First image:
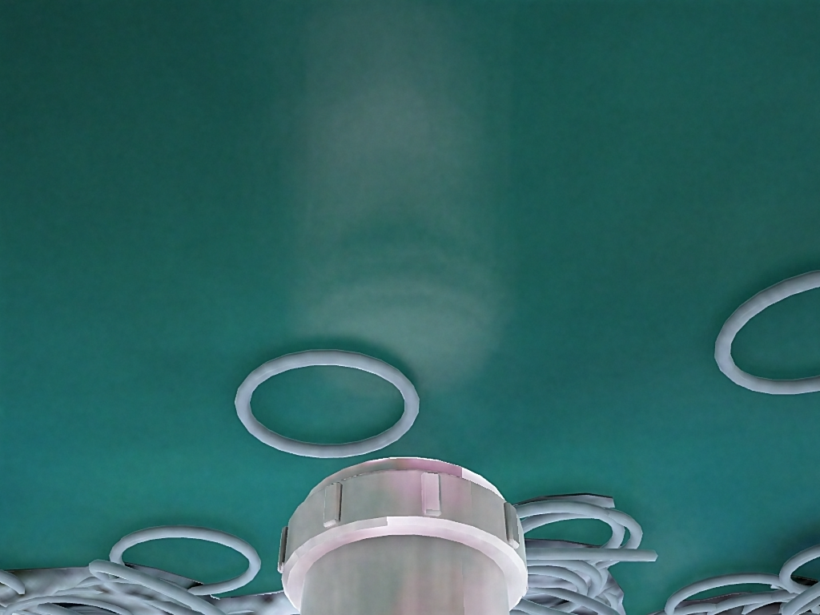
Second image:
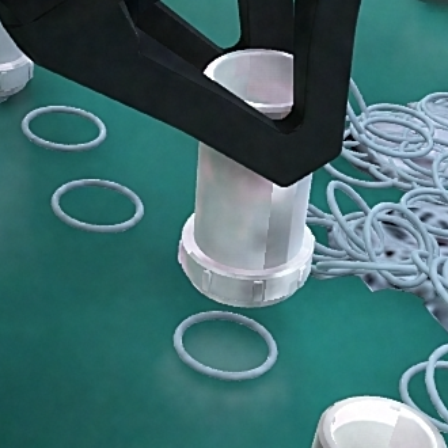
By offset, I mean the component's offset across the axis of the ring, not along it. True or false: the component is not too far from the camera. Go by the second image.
False

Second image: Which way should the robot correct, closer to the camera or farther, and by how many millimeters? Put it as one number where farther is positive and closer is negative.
-12 mm

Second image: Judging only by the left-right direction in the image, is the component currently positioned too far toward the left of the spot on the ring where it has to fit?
No

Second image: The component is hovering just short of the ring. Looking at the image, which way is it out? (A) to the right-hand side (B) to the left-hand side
A

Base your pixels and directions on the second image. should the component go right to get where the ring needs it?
no

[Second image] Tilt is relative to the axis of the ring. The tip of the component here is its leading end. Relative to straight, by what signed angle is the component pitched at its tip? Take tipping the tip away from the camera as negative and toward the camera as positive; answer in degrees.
-4°

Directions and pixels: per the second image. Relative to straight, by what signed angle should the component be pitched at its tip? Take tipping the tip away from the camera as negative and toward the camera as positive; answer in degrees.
+4°

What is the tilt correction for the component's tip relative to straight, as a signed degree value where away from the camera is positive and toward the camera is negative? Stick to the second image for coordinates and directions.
-4°

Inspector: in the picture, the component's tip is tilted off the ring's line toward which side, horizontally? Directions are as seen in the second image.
Right

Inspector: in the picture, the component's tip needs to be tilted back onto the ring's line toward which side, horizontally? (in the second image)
Left

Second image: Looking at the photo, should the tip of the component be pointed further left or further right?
It should be pointed further left.
